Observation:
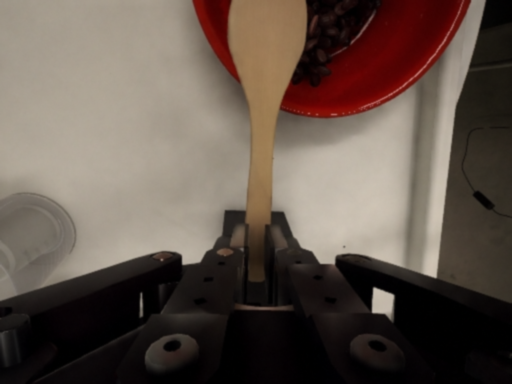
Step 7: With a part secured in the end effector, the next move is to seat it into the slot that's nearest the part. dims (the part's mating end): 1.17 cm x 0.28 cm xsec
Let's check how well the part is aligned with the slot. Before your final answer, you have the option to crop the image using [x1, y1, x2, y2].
[190, 190, 350, 350]
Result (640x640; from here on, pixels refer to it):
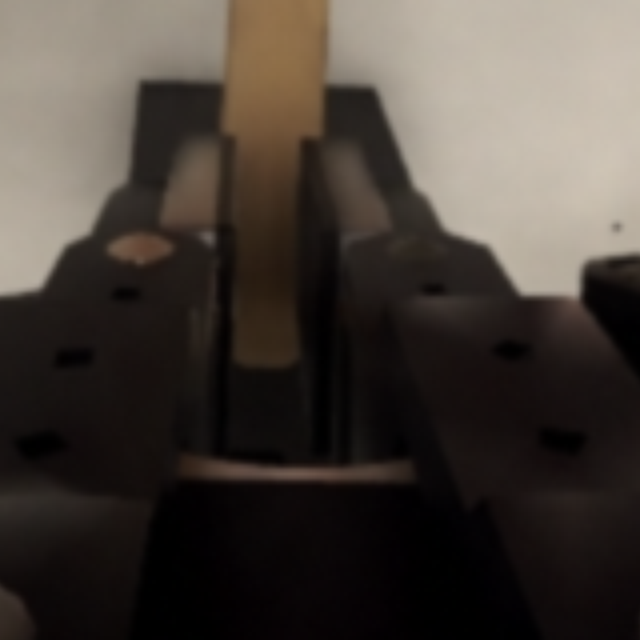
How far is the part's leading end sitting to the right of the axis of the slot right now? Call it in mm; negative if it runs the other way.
3
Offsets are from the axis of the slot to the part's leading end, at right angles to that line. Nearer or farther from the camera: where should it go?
nearer
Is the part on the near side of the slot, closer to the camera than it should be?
No
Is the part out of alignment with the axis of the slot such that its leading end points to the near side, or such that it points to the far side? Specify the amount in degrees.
1° to the near side
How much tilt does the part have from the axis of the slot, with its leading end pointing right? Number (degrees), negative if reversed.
1
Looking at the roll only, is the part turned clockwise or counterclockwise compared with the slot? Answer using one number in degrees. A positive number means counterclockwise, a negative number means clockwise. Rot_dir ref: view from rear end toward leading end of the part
-4
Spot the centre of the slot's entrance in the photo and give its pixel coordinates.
(231, 462)
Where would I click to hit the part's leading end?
(263, 365)
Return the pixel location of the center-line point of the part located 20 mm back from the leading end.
(270, 217)
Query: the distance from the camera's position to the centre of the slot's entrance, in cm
15.4 cm
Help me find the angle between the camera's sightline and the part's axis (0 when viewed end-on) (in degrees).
56
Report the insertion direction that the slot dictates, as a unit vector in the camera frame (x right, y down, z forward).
[-0.05, 0.95, 0.31]
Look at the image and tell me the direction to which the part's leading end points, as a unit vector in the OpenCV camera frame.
[-0.04, 0.95, 0.29]
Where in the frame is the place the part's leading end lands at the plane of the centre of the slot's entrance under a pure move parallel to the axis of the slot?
(259, 437)
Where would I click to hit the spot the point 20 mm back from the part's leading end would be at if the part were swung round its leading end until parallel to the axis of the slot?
(272, 219)
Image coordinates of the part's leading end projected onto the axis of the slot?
(235, 387)
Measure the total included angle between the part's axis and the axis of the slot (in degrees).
1
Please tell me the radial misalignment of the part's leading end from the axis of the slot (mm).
6
